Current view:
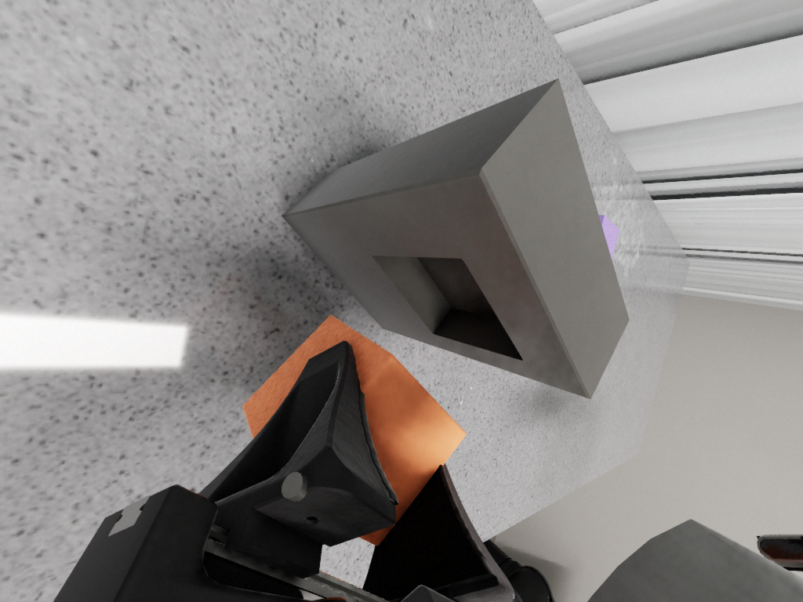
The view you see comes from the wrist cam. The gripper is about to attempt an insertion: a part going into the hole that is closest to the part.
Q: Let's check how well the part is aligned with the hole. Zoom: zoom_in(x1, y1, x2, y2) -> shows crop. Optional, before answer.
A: zoom_in(250, 190, 620, 560)
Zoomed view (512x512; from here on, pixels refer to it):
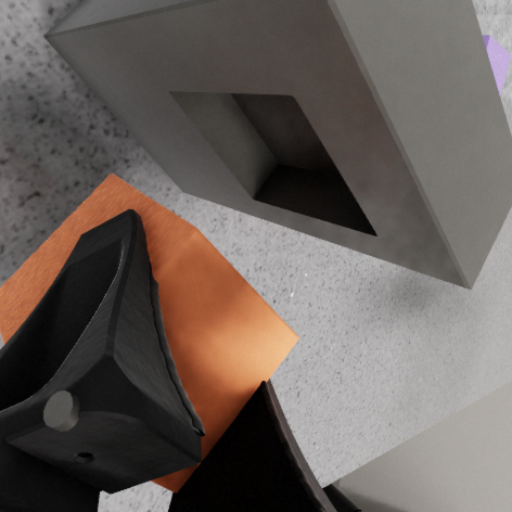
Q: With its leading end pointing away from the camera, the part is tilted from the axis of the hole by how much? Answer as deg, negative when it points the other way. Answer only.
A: -5
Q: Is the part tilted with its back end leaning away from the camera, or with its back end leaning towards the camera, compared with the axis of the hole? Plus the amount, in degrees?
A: away, 5°
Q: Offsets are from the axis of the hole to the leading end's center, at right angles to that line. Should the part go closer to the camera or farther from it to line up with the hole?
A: Closer
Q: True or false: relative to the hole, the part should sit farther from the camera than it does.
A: False
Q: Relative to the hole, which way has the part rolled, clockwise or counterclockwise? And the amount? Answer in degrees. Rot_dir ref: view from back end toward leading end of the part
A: 0°
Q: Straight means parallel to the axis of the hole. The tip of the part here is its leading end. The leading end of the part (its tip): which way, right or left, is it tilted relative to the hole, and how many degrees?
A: Right, 4°
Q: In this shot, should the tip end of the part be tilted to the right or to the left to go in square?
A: It should be tilted to the left.
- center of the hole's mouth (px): (267, 160)
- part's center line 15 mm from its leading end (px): (172, 284)
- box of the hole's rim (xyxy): [167, 91, 378, 237]
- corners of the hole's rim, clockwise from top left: (167, 91), (293, 95), (378, 237), (252, 199)
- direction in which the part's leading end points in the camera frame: [0.65, -0.72, 0.25]
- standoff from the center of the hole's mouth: 38.2 mm
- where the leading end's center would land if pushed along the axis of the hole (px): (262, 168)
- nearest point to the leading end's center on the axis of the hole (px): (203, 246)
